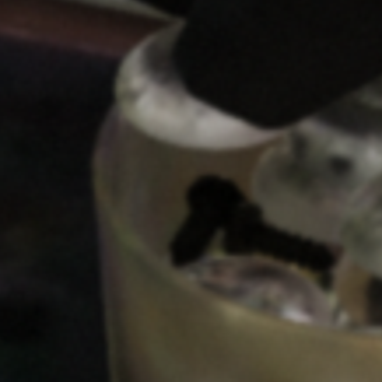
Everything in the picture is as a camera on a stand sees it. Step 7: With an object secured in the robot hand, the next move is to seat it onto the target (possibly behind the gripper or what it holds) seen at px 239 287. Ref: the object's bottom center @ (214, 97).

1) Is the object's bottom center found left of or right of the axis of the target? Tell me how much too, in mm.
Left, 2 mm
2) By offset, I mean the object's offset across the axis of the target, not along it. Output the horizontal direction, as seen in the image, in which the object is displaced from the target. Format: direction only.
left
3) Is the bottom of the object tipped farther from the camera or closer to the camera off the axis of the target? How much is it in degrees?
Farther, 1°
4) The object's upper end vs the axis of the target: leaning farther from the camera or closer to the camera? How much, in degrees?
Closer, 1°
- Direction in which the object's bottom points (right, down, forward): [0.00, 0.84, 0.54]
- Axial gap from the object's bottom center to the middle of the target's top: 18 mm
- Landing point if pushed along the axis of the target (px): (213, 286)
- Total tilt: 1°
